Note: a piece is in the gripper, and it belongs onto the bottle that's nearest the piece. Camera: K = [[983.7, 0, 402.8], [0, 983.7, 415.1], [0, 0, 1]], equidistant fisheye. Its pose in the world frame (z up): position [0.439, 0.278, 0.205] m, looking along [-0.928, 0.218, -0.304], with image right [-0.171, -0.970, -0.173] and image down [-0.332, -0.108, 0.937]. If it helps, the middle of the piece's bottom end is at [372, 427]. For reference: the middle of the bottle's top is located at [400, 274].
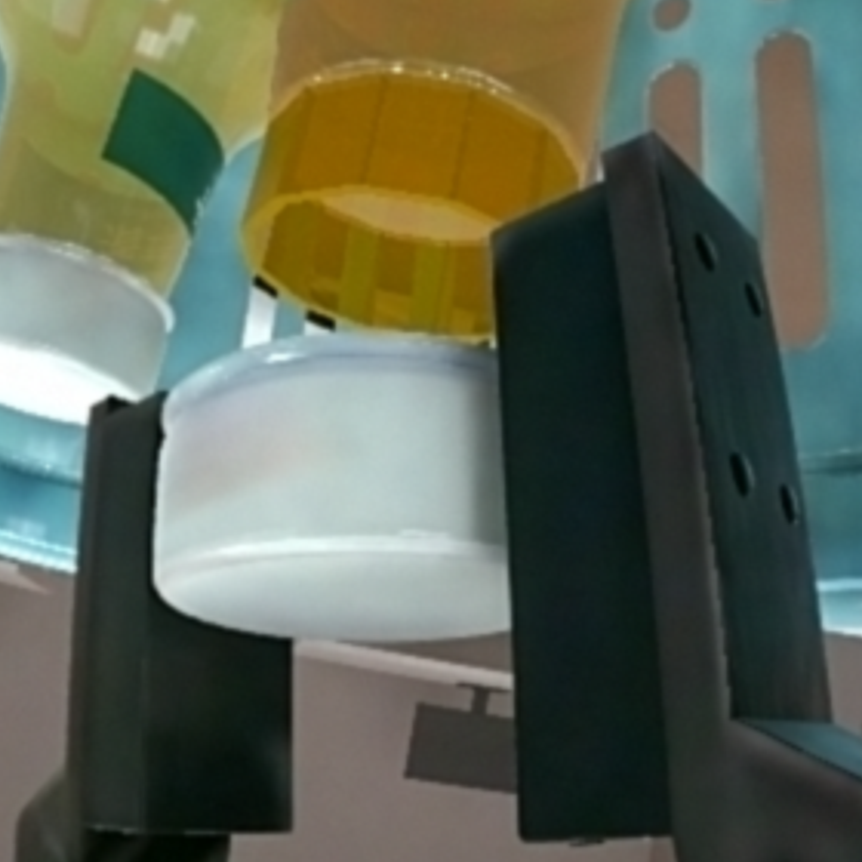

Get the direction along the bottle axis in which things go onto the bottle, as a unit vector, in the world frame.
[0.00, 0.00, -1.00]
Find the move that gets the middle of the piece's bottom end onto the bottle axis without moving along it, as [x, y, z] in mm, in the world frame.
[-0.3, 0.2, 0.0]
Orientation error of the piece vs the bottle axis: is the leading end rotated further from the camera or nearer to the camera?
Further
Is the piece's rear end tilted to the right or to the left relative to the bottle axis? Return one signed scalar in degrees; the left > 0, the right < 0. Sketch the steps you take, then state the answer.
Leading end at [372, 427]
10 mm back along its center line: [371, 530]
If it were straight, that would be at [352, 530]
The difference has a component of 18.8 px to the right
At about 11.05 px/mm, that's 18.8 / 11.05 = 1.7 mm
Its rear end leans asin(1.7 / 10) = 10° that way, so its leading end points to the left
So: -10
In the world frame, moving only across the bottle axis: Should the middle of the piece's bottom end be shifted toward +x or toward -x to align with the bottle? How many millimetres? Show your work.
Move to the right ≈ -0.2 mm, along [-0.26, -0.97, 0.00]
Move further from the camera ≈ 0.4 mm, along [-0.97, 0.26, 0.00]
x: -0.2 × -0.26 + 0.4 × -0.97 = -0.3 mm
So: -x, 0.3 mm
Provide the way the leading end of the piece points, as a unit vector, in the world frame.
[-0.06, 0.19, -0.98]
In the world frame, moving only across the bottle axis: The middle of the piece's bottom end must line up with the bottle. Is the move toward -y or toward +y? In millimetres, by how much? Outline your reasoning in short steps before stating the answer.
Move to the right ≈ -0.2 mm, along [-0.26, -0.97, 0.00]
Move further from the camera ≈ 0.4 mm, along [-0.97, 0.26, 0.00]
y: -0.2 × -0.97 + 0.4 × 0.26 = 0.3 mm
So: +y, 0.3 mm
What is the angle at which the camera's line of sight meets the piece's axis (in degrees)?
67°
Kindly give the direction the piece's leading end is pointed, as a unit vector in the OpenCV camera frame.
[-0.01, -0.92, 0.40]
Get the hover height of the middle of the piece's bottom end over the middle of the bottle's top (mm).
16.3 mm
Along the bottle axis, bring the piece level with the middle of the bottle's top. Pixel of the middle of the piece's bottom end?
[402, 273]
